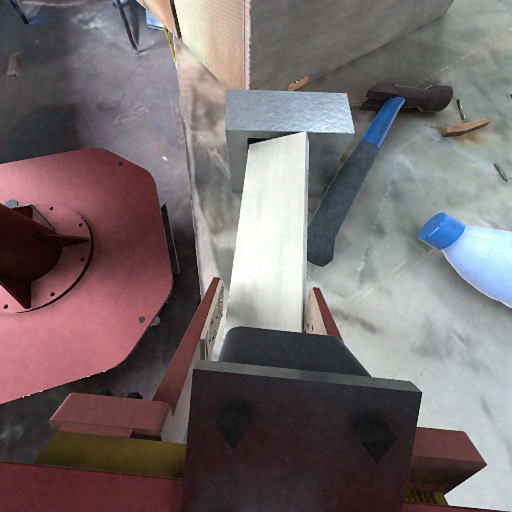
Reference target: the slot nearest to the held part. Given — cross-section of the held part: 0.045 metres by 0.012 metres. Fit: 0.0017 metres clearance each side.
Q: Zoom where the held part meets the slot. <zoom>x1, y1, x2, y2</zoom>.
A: <zoom>130, 110, 410, 390</zoom>
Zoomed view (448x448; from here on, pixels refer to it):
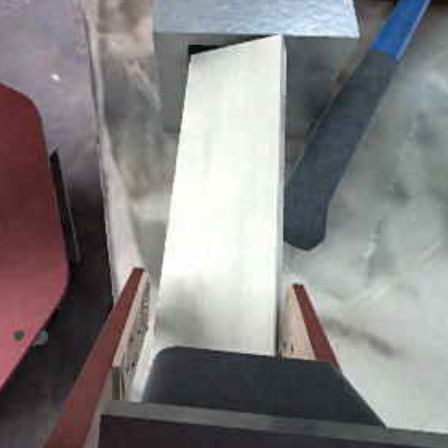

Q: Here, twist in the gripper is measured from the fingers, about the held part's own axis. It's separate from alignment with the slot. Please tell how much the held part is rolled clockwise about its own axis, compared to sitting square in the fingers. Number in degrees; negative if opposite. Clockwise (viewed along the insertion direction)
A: -23

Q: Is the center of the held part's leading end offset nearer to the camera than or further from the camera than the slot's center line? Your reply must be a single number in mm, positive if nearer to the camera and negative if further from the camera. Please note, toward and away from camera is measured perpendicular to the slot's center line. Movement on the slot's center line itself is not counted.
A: 5.1

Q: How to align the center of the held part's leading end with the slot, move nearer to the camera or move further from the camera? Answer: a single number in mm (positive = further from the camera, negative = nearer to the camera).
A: 5.1

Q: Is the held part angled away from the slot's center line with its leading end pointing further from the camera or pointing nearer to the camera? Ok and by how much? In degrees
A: Further, 1°

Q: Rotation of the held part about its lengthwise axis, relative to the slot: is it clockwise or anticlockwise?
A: Anticlockwise

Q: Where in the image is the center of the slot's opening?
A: [235, 58]

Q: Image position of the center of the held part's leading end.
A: [237, 54]

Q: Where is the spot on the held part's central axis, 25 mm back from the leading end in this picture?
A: [234, 96]

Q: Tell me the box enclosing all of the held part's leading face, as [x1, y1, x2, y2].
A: [190, 32, 286, 72]

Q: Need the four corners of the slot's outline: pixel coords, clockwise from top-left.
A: [187, 44], [287, 47], [279, 71], [187, 69]

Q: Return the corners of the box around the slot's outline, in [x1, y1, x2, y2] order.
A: [187, 44, 287, 71]

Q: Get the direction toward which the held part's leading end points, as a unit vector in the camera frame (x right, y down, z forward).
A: [0.09, -0.94, 0.32]

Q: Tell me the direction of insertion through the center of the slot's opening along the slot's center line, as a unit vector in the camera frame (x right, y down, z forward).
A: [-0.01, -0.95, 0.32]

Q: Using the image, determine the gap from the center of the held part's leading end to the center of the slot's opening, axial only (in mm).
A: 2.6 mm

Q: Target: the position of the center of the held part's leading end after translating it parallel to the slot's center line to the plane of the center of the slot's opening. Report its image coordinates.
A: [237, 50]

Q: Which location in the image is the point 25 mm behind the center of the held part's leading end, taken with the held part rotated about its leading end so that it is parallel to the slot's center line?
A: [240, 96]
